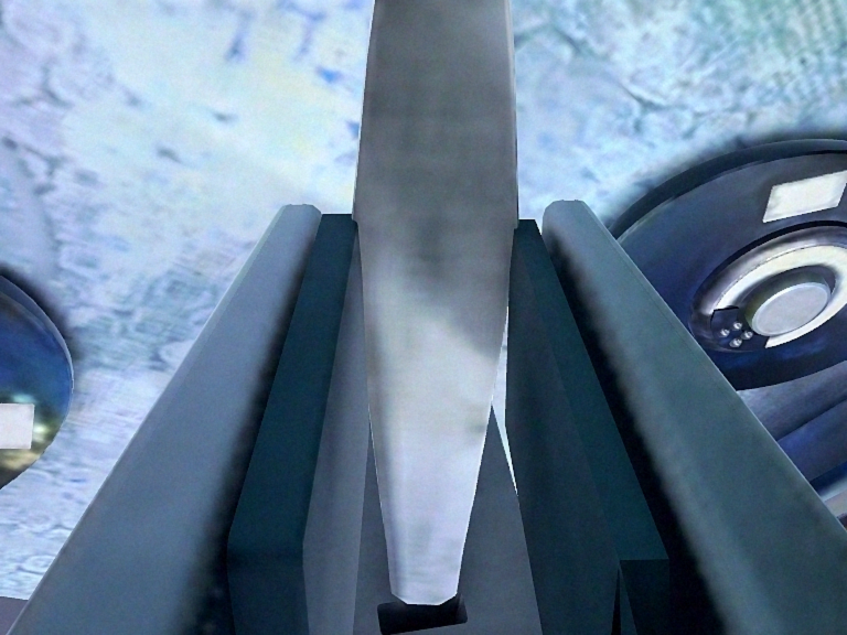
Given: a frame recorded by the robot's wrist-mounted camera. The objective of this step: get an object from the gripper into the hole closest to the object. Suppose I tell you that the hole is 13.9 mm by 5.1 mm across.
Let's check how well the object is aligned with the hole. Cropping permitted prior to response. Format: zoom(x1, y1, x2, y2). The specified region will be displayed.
zoom(330, 395, 570, 635)
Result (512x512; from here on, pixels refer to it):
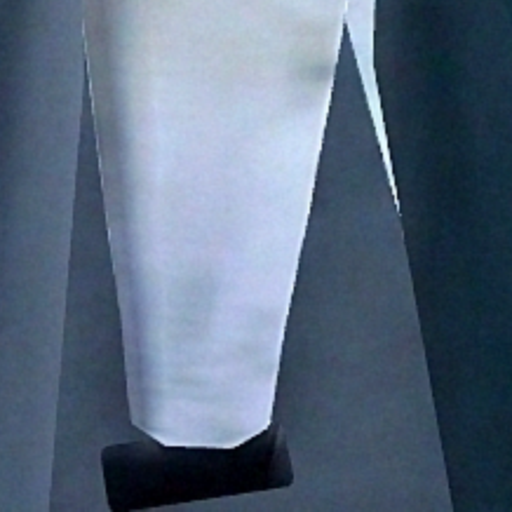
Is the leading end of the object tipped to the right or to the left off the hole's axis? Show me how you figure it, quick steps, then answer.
Leading end at (199, 430)
30 mm back along its center line: (206, 208)
If it were straight, that would be at (235, 217)
The difference has a component of 29.5 px to the left
At about 17.52 px/mm, that's 29.5 / 17.52 = 1.7 mm
Its back end leans asin(1.7 / 30) = 3° that way, so its leading end points to the right
=> right
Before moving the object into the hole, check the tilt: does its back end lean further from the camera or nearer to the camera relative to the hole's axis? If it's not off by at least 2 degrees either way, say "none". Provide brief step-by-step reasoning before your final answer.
If it were straight, the object would be seen about 23° from end-on
It's seen about 24° from end-on
Its back end leans 24 - 23 = 1° further from the camera, so its leading end points nearer to the camera
=> none
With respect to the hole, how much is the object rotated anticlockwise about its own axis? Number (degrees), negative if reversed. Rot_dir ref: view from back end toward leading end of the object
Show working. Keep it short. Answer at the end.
Across its leading end, its midline runs from (145, 428) to (253, 431)
Matched to the hole, that would run from (146, 439) to (252, 421)
So it's rolled about 12° clockwise
=> -12
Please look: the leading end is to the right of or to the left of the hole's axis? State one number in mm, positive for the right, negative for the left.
-0.2
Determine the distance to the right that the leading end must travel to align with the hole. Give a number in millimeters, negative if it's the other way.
0.2
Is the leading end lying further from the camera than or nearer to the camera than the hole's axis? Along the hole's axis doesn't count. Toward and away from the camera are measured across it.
nearer
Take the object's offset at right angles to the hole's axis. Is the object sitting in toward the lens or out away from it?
in
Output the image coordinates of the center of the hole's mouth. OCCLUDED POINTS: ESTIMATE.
(197, 466)
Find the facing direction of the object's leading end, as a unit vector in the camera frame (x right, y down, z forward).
[-0.01, 0.66, 0.75]
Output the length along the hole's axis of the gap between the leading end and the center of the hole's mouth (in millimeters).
10.4 mm
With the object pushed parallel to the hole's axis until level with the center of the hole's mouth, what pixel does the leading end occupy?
(190, 487)
